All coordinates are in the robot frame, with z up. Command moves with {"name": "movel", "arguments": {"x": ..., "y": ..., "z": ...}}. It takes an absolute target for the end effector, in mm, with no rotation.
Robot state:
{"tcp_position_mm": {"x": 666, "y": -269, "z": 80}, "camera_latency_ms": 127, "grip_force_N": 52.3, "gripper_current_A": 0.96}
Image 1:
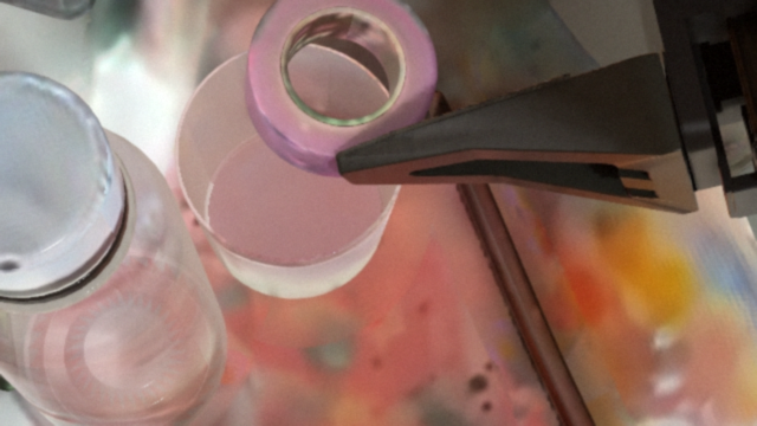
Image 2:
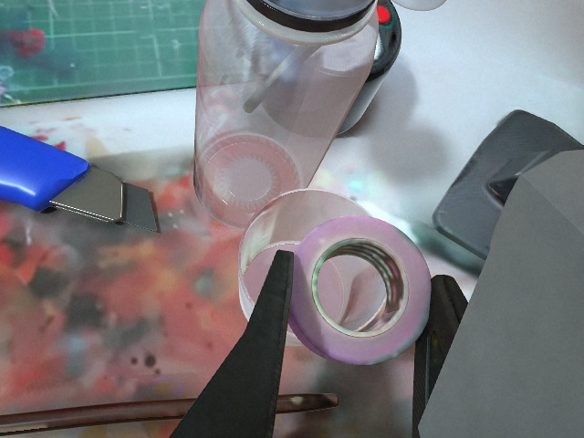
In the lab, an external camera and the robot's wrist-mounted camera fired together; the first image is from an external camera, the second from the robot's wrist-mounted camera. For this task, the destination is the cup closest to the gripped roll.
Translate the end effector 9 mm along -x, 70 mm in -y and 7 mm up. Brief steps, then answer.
Now at {"x": 666, "y": -269, "z": 80}
Move by {"x": -9, "y": -70, "z": 7}
x: 666 - 9 = 657
y: -269 - 70 = -339
z: 80 + 7 = 87
Answer: {"name": "movel", "arguments": {"x": 657, "y": -339, "z": 87}}
